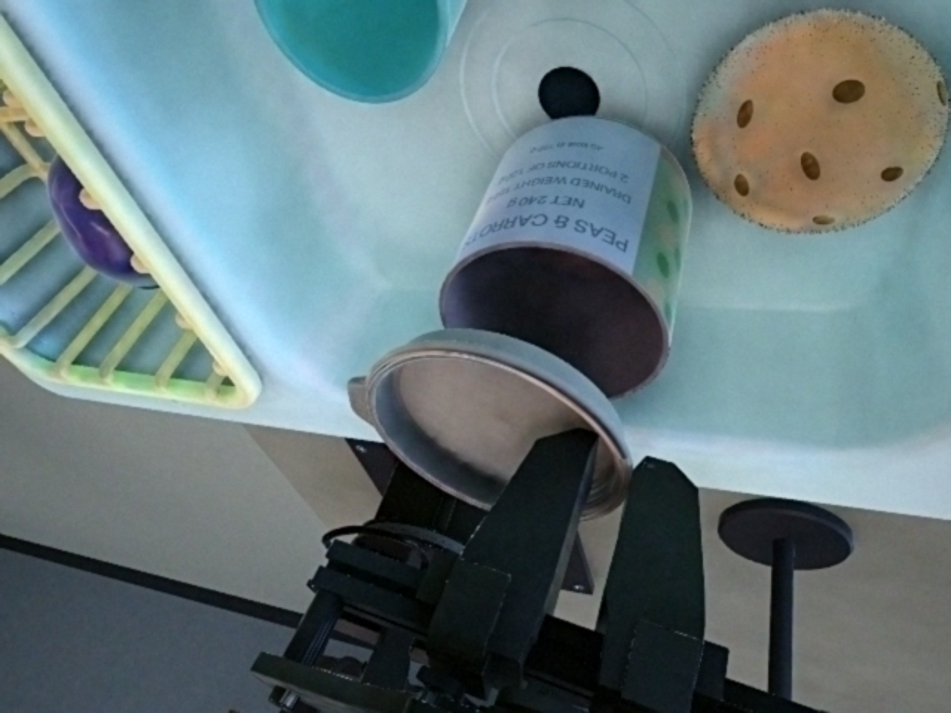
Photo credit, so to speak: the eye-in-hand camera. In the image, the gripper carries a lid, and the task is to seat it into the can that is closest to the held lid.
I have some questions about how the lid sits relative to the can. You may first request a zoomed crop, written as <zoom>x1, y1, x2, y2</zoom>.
<zoom>290, 50, 720, 480</zoom>
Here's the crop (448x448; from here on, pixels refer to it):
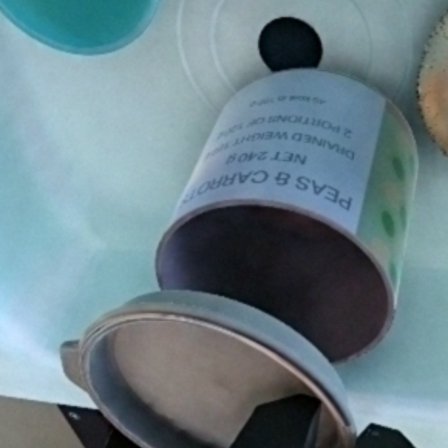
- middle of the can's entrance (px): [269, 294]
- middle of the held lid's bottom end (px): [222, 381]
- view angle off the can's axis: 49.9°
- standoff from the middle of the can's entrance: 31.4 mm
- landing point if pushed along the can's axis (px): [255, 282]
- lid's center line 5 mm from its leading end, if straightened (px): [216, 399]

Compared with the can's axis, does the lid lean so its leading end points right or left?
right

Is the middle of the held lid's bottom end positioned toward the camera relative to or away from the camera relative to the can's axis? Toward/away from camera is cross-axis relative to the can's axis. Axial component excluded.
toward

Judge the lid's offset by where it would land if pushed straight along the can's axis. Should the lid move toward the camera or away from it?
away

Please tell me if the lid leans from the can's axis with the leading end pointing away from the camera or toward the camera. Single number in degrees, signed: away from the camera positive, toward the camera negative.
1.0

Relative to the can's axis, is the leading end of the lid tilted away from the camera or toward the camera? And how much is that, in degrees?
away, 1.0°
